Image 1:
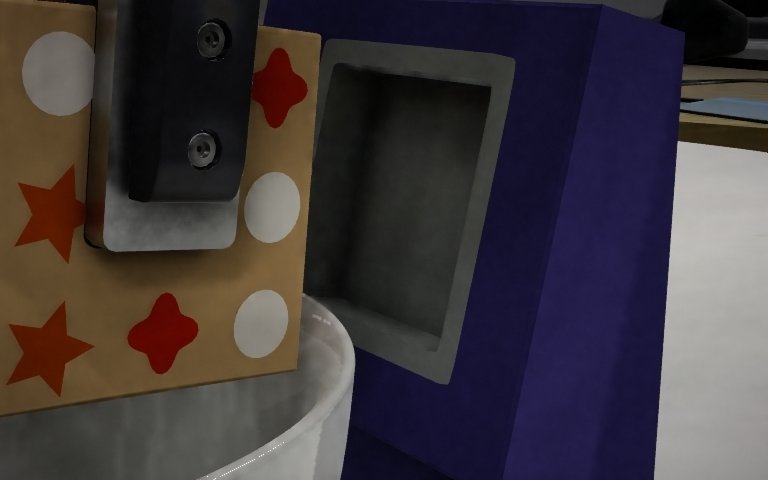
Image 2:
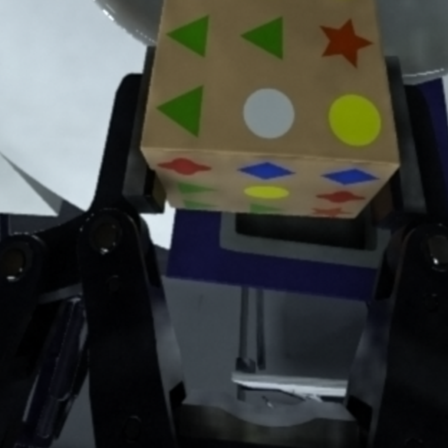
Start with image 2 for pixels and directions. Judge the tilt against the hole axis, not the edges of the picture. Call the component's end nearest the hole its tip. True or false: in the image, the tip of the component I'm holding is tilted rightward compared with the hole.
True
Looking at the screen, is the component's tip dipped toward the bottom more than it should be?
Yes
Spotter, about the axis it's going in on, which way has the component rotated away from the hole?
Counterclockwise
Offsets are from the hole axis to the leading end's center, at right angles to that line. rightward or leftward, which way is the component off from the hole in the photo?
leftward
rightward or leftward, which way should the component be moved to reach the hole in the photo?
rightward
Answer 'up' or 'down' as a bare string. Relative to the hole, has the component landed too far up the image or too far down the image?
up
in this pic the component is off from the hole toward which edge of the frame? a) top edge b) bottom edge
a
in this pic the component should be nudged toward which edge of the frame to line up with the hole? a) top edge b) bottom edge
b
